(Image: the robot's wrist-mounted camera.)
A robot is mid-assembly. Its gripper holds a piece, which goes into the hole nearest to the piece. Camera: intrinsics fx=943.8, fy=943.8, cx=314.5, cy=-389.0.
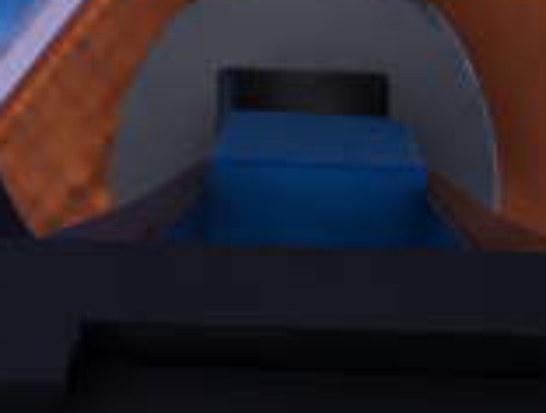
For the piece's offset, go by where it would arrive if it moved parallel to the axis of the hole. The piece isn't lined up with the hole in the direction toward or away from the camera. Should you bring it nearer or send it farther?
Nearer
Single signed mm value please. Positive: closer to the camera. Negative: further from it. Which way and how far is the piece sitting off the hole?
-4
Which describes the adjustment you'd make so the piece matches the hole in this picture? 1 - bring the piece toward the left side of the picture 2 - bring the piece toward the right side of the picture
1
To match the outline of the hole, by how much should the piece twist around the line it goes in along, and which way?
Anticlockwise, 1.7°.
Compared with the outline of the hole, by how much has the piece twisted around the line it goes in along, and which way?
Clockwise, 1.7°.
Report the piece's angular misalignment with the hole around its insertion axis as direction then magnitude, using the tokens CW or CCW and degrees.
CW 1.7
